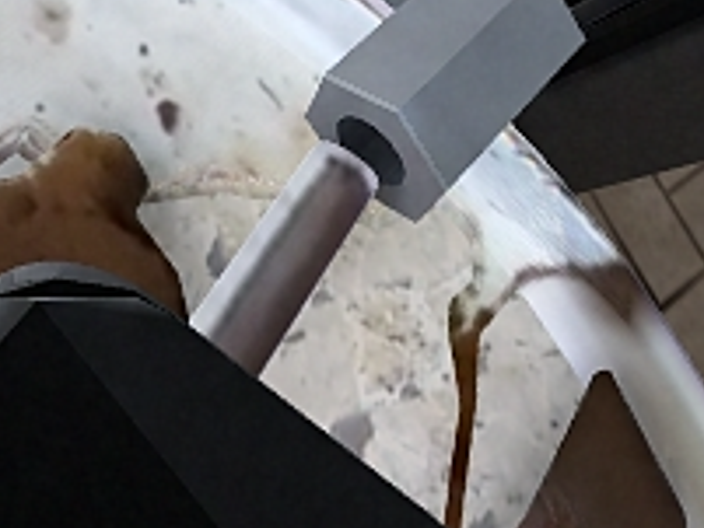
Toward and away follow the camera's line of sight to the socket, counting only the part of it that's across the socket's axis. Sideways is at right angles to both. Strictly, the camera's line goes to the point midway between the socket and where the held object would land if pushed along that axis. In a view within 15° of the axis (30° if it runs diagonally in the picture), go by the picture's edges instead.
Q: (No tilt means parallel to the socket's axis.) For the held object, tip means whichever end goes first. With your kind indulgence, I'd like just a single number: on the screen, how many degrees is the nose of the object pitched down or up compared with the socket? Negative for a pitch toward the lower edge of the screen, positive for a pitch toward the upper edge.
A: +11°
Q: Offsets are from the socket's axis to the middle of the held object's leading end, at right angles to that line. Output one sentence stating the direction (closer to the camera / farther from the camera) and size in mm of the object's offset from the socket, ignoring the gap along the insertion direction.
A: The object is 2.7 mm farther from the camera.
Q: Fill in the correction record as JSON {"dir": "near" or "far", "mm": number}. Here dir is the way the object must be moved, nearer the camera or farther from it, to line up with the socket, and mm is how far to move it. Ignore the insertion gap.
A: {"dir": "near", "mm": 2.7}
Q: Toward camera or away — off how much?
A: 2.7 mm away from the camera.
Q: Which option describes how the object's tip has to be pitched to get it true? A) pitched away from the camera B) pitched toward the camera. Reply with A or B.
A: A
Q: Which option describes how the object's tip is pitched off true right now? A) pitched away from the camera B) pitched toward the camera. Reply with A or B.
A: B
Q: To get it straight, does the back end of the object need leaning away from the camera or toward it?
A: Toward the camera
